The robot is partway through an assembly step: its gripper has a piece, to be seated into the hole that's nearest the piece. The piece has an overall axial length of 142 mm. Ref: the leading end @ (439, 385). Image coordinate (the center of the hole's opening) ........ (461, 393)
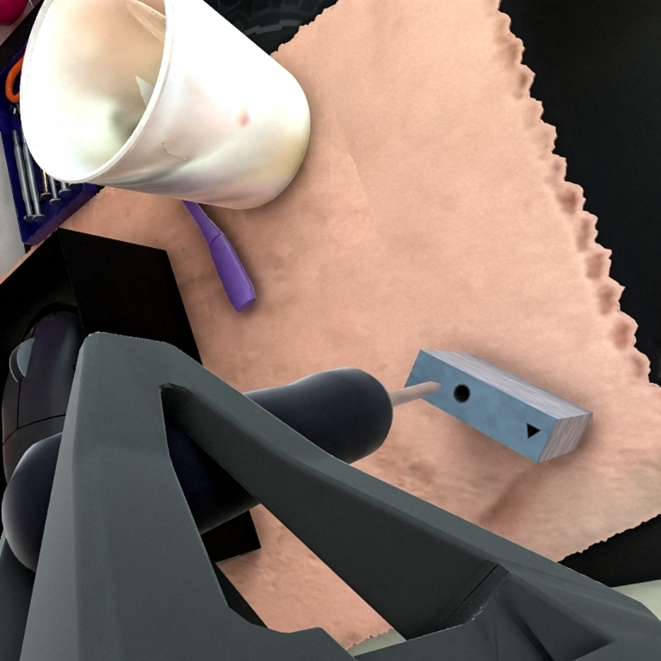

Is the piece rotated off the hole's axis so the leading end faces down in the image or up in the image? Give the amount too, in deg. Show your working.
Leading end at (439, 385)
50 mm back along its center line: (368, 409)
If it were straight, that would be at (352, 386)
The difference has a component of 22.9 px down in the image
At about 4.12 px/mm, that's 22.9 / 4.12 = 5.6 mm
Its rear end leans asin(5.6 / 50) = 6° that way, so its leading end points up in the image
=> up, 6°
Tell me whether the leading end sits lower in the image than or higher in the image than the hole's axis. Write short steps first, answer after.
Leading end at (439, 385), hole at (461, 393)
Gap along the axis ≈ 13.5 mm
Pushed straight in, it lands at (457, 385)
Its miss has a component of 8.5 px up in the image
Scale that way ≈ 3.09 px/mm
Offset = 8.5 / 3.09 = 2.8 mm
=> higher
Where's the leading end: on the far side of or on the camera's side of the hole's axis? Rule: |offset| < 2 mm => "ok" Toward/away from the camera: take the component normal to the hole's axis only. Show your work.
Leading end at (439, 385), hole at (461, 393)
Gap along the axis ≈ 13.5 mm
Pushed straight in, it lands at (457, 385)
Its miss has a component of 4.4 px away from the camera
Scale that way ≈ 2.88 px/mm
Offset = 4.4 / 2.88 = 1.5 mm
=> ok
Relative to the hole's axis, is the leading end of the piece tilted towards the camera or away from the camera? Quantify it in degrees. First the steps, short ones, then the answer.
If it were straight, the piece would be seen about 25° from end-on
It's seen about 21° from end-on
Its rear end leans 25 - 21 = 4° towards the camera, so its leading end points away from the camera
=> away, 4°
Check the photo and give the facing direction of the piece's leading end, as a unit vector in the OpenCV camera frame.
[0.49, -0.04, 0.87]
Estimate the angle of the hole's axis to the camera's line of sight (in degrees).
23°
